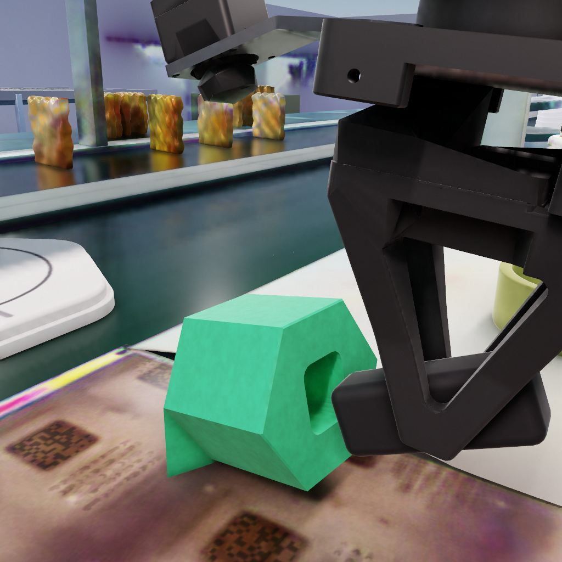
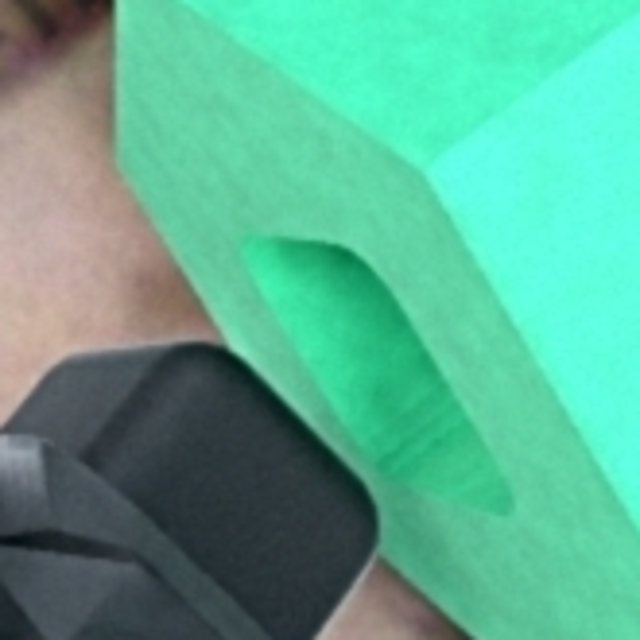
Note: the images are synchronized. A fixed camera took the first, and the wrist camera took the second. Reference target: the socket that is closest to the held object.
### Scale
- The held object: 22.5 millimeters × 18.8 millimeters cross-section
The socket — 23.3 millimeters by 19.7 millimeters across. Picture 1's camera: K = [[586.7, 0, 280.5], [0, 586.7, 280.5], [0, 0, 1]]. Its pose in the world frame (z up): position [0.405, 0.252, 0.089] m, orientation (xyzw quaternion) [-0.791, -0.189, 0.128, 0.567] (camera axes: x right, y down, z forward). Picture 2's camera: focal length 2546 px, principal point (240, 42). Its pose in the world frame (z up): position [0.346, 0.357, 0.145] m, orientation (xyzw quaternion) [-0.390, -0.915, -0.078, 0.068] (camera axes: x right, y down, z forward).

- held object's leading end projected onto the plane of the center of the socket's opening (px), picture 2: (328, 352)
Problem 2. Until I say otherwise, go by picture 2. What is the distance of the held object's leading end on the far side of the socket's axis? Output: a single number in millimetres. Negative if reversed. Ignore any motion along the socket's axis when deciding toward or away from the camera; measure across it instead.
5.3
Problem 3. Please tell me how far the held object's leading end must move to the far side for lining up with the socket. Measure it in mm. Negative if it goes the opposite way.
-5.3
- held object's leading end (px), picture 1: (346, 414)
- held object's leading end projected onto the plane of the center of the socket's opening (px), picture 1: (327, 410)
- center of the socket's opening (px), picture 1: (326, 392)
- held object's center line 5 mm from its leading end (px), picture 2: (191, 480)
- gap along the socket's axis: 7.3 mm
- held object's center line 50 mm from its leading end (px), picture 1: (511, 396)
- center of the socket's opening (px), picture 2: (370, 370)
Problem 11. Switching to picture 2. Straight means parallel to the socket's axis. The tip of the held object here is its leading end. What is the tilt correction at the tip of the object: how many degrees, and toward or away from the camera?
7° toward the camera
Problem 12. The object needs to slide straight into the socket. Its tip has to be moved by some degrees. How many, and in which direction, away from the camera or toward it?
7 degrees, toward the camera.
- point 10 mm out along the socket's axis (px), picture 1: (352, 397)
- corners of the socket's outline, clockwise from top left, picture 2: (223, 231), (364, 246), (535, 527), (375, 477)
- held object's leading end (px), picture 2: (237, 419)
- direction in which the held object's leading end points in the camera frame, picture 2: [0.58, -0.69, 0.44]
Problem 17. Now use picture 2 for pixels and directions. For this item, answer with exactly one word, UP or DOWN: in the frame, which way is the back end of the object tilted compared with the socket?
DOWN
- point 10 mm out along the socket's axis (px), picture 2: (243, 466)
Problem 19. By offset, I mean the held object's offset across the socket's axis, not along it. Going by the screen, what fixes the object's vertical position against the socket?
Bring it lower
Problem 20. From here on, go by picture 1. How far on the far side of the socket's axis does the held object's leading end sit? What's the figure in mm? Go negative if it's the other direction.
2.2
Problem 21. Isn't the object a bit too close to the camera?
No
